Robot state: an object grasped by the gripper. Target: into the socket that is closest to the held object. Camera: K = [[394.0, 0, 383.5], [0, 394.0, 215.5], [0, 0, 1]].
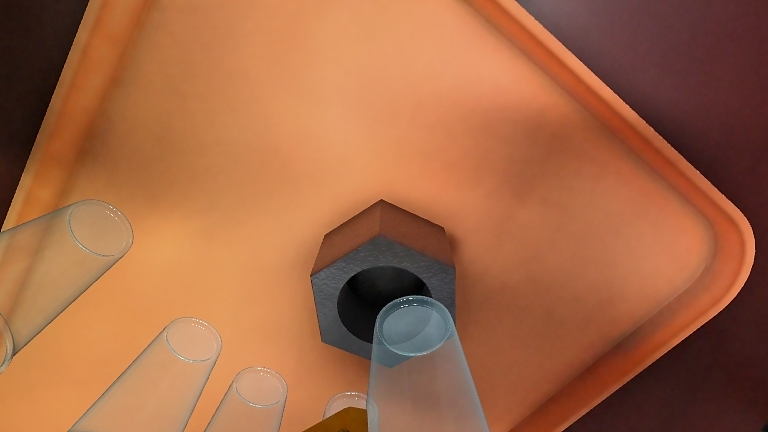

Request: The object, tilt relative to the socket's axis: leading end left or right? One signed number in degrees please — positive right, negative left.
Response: -1
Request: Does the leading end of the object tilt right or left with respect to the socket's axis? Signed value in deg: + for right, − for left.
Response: -1
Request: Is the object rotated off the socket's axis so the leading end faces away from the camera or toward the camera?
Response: toward
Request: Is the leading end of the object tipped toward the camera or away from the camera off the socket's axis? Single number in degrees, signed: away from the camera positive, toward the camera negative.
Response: -3
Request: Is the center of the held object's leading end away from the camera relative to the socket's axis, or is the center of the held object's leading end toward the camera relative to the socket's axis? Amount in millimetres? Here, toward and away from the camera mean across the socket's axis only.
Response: away, 5.5 mm
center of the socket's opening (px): [385, 307]
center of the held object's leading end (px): [413, 326]
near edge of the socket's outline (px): [383, 265]
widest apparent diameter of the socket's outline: 97 px
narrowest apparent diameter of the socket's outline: 80 px
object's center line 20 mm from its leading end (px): [419, 381]
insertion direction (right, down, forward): [0.02, -0.39, 0.92]
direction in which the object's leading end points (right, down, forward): [-0.01, -0.44, 0.90]
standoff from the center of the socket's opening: 2.3 mm
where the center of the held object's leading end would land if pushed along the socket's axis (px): [413, 321]
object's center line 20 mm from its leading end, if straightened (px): [417, 378]
